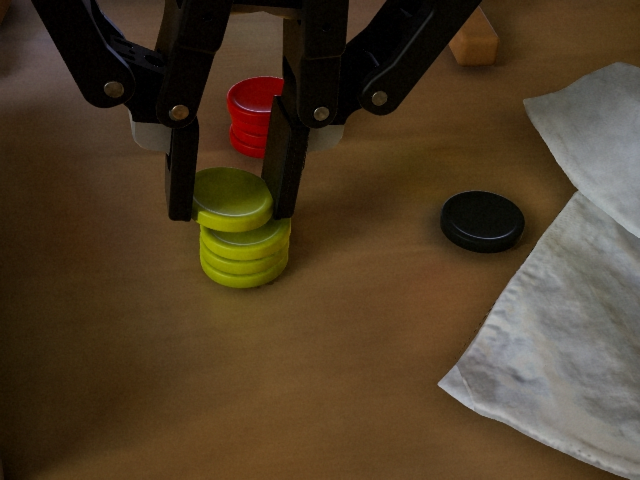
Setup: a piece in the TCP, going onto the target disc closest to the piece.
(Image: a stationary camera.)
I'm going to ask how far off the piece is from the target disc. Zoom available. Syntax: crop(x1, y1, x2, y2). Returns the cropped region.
crop(120, 110, 340, 330)
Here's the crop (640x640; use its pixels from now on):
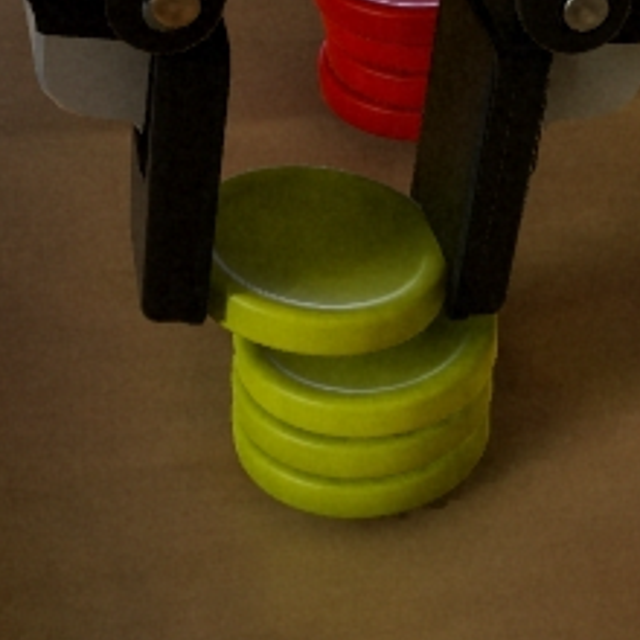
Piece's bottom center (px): (313, 276)
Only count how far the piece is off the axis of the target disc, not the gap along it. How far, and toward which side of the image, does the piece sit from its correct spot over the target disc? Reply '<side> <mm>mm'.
left 5.8mm
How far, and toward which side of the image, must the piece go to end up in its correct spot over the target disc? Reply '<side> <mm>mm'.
right 5.8mm
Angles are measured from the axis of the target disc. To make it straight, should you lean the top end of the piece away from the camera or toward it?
toward
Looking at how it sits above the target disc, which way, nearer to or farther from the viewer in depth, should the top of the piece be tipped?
Toward the viewer
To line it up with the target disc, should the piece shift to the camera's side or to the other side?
the camera's side
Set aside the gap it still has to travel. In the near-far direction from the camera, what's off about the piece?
It's too far from the camera.
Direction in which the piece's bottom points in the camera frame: [-0.18, 0.77, 0.61]
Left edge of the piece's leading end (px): (177, 267)
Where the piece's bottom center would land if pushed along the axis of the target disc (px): (316, 314)
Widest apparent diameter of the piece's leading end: 270 px
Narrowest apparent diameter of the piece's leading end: 158 px
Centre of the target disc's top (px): (365, 317)
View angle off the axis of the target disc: 50°
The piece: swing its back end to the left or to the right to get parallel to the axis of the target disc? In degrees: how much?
10° left
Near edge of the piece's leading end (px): (319, 360)
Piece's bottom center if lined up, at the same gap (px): (362, 279)
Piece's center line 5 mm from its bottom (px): (317, 242)
